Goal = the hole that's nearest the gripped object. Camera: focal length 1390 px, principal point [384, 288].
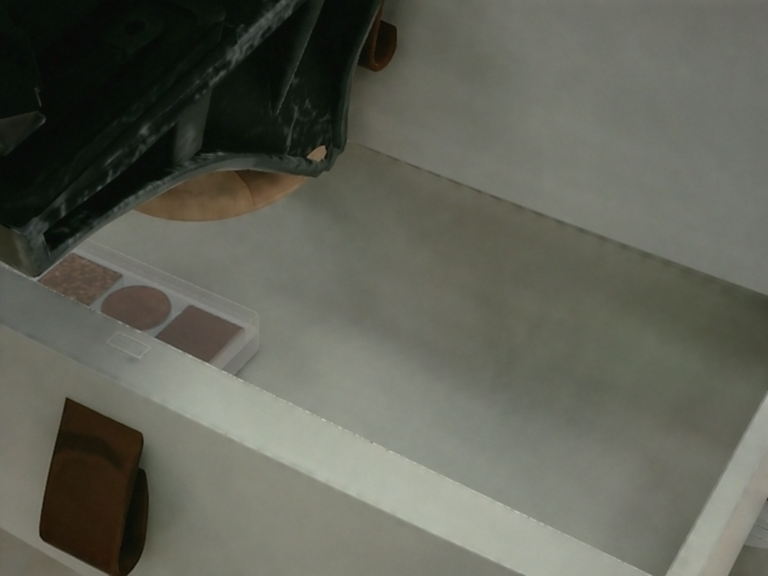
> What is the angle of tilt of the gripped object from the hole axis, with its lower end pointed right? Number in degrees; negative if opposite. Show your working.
Lower end at [209, 137]
10 mm back along its center line: [203, 105]
If it were straight, that would be at [208, 101]
The difference has a component of 4.2 px left
At about 4.42 px/mm, that's 4.2 / 4.42 = 1.0 mm
Its upper end leans asin(1.0 / 10) = 6° that way, so its lower end points right
=> +6

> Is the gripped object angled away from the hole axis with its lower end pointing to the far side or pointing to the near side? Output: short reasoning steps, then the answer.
If it were straight, the gripped object would be seen about 55° from end-on
It's seen about 48° from end-on
Its upper end leans 55 - 48 = 7° to the near side, so its lower end points to the far side
=> Far side

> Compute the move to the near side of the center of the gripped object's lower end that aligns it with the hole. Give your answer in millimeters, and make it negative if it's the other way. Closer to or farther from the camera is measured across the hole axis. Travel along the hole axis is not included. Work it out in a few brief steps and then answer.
Lower end at [209, 137], hole at [261, 229]
Gap along the axis ≈ 11.8 mm
Pushed straight in, it lands at [210, 178]
Its miss has a component of 51.5 px to the far side
Scale that way ≈ 2.6 px/mm
Offset = 51.5 / 2.6 = 19.8 mm
=> +19.8

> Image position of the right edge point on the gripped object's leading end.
[331, 127]

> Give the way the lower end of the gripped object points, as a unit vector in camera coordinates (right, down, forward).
[0.03, 0.66, 0.75]

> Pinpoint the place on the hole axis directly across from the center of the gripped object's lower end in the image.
[261, 187]

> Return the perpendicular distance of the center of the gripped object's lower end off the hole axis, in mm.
22.9
